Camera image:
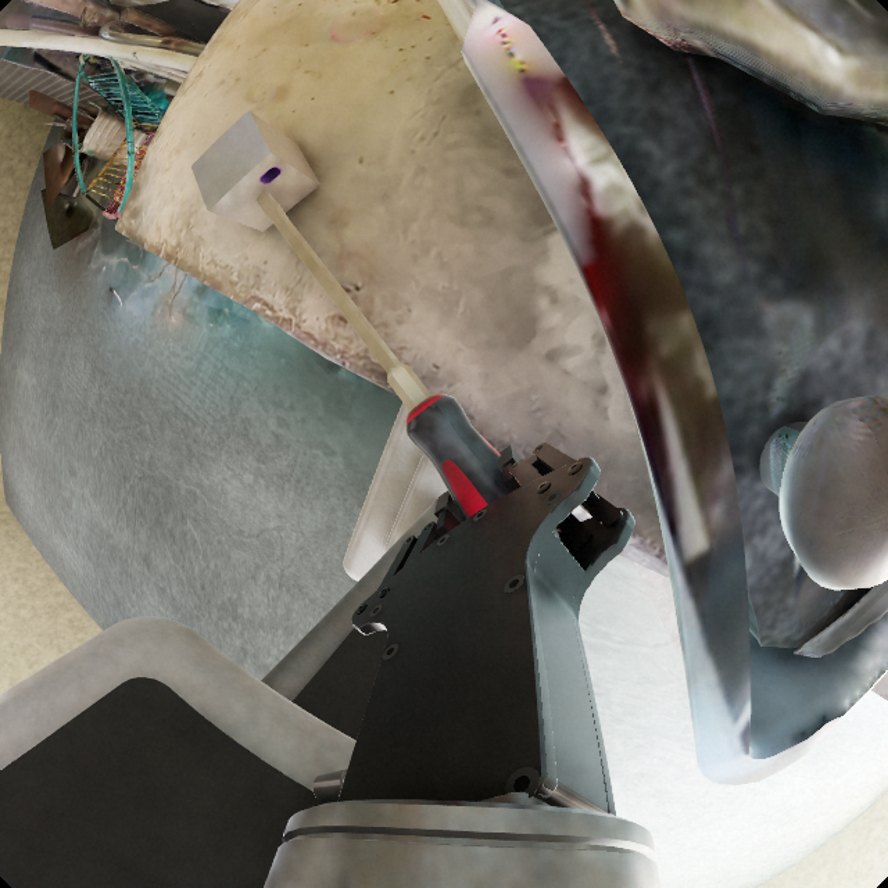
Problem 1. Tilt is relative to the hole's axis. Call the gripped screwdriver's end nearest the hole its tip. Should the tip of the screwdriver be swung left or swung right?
It should be swung right.

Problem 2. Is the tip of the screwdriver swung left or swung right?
It's swung left.

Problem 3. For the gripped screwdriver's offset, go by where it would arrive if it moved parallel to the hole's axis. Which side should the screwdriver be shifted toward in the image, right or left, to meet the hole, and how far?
Right, 8.9 mm

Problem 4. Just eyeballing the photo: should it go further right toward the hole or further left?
It should go further right.

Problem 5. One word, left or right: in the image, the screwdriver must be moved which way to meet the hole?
right

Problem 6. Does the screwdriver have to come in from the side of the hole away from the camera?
Yes

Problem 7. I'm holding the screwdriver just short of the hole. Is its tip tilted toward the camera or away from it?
Away from the camera.
